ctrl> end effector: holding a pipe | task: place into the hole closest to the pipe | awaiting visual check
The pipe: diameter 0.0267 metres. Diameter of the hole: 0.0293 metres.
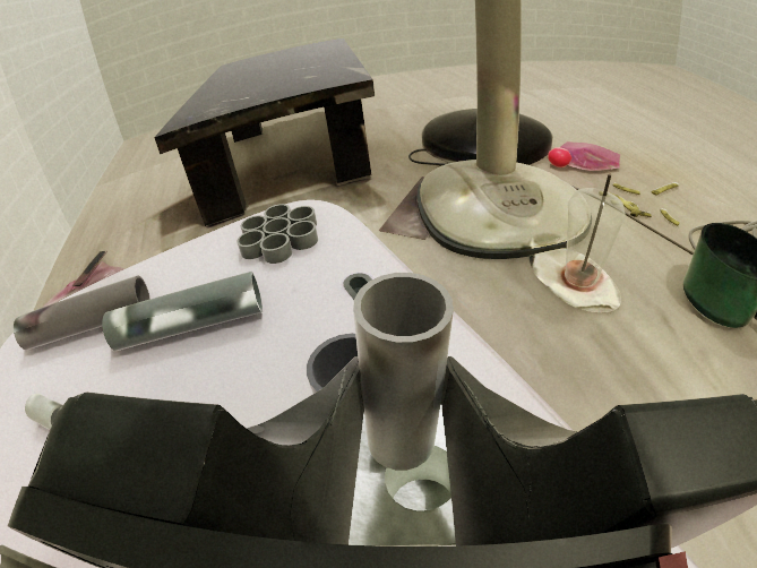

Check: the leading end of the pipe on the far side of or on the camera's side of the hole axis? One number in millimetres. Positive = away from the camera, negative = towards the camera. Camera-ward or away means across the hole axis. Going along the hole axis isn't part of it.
+14.6

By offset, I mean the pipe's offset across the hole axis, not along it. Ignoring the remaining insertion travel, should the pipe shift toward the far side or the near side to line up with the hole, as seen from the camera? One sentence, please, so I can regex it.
It should shift toward the near side.
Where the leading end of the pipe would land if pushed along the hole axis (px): (401, 445)
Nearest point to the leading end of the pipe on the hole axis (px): (422, 471)

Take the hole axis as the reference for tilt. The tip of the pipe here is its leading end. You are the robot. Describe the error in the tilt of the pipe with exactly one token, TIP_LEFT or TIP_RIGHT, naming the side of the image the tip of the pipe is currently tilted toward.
TIP_LEFT

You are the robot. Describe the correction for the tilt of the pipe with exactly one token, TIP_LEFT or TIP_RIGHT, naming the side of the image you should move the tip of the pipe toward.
TIP_RIGHT
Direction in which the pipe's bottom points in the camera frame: [0.03, 0.70, 0.71]
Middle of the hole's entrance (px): (422, 476)
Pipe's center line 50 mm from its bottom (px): (402, 364)

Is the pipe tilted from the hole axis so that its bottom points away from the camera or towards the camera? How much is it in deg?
Away, 1.2 degrees

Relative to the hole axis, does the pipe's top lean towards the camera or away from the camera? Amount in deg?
Towards, 1.2 degrees
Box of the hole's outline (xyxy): [384, 443, 459, 510]
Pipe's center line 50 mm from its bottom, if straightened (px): (392, 362)
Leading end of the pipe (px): (401, 440)
